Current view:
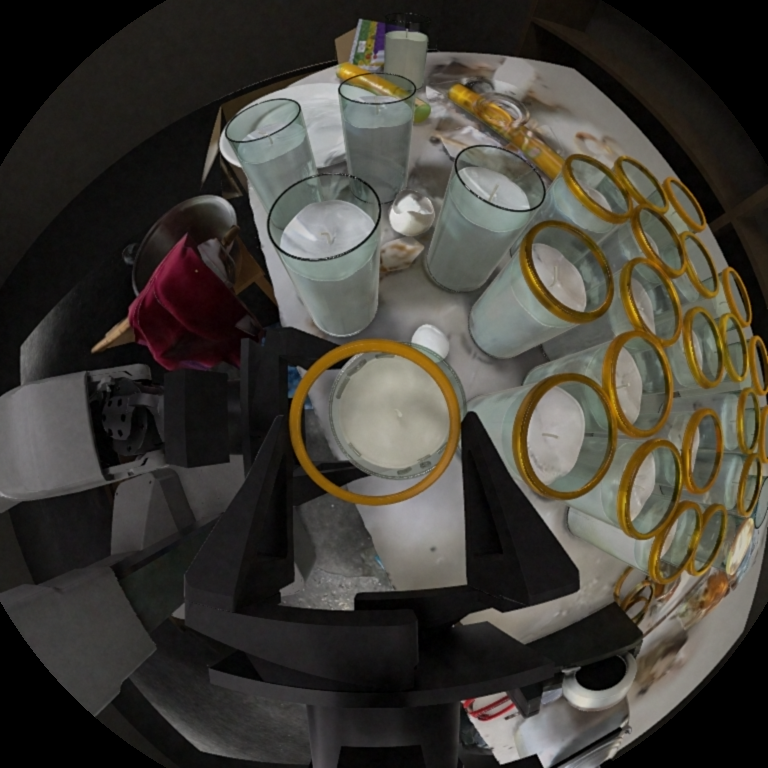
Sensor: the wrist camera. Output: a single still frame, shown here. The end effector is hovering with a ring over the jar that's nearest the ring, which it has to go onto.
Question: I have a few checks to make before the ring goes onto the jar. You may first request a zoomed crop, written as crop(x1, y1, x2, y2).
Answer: crop(150, 290, 520, 660)
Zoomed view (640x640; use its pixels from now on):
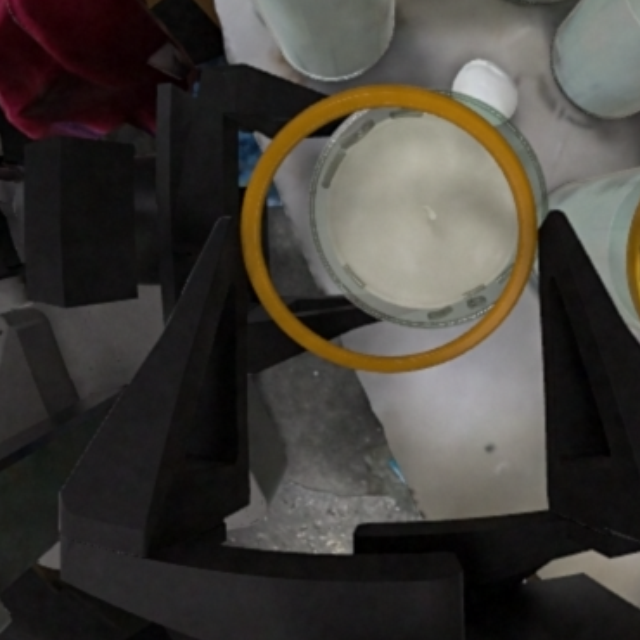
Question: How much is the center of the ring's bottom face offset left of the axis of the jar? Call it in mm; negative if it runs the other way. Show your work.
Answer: Leading end at [389, 232], jar at [430, 207]
Gap along the axis ≈ 11.7 mm
Pushed straight on, it lands at [390, 231]
Its miss has a component of 39.9 px left
Scale that way ≈ 3.55 px/mm
Offset = 39.9 / 3.55 = 11.2 mm
=> 11.2
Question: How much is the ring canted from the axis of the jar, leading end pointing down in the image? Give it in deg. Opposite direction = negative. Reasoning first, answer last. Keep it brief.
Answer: Leading end at [389, 232]
10 mm back along its center line: [389, 242]
If it were straight, that would be at [388, 233]
The difference has a component of 9.4 px down in the image
At about 4.14 px/mm, that's 9.4 / 4.14 = 2.3 mm
Its rear end leans asin(2.3 / 10) = 13° that way, so its leading end points up in the image
=> -13
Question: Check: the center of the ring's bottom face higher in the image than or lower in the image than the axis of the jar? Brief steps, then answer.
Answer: Leading end at [389, 232], jar at [430, 207]
Gap along the axis ≈ 11.7 mm
Pushed straight on, it lands at [390, 231]
Its miss has a component of 23.1 px down in the image
Scale that way ≈ 3.54 px/mm
Offset = 23.1 / 3.54 = 6.5 mm
=> lower
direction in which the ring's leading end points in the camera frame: [-0.03, -0.12, 0.99]
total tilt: 13°
